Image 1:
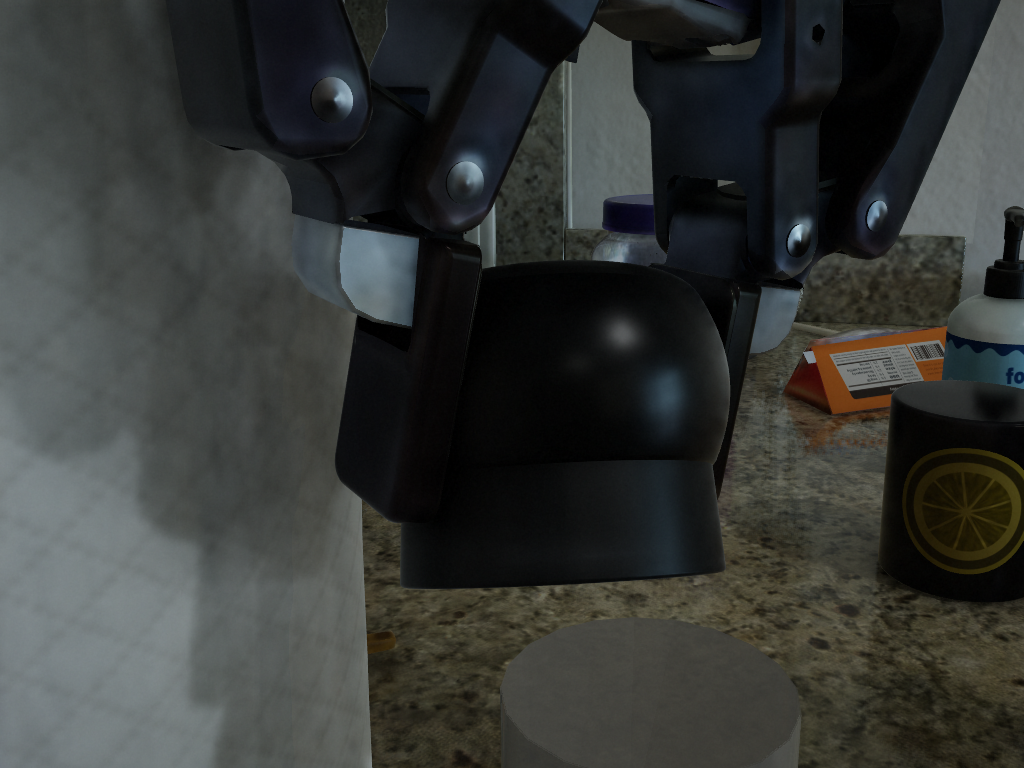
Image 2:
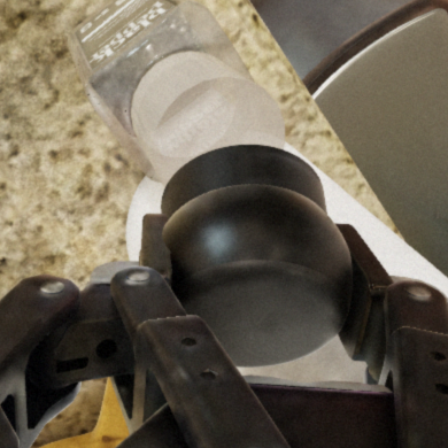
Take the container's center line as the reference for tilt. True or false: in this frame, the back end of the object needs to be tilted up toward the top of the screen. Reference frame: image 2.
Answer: True
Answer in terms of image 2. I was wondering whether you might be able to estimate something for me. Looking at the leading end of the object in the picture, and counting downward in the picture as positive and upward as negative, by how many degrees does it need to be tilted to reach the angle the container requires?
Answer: +21°
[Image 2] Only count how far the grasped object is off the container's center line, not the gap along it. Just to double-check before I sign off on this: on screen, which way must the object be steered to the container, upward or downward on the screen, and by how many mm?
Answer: Upward, 14.8 mm
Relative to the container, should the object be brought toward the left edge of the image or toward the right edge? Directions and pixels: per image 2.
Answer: It should be brought toward the left edge.
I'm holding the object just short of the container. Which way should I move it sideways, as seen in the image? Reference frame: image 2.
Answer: Left.
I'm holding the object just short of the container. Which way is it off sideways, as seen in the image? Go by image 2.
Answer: Right.
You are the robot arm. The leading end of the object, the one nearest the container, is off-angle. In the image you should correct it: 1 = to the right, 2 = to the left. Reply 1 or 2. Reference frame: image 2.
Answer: 2
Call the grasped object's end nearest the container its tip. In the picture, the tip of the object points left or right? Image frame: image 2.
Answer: right
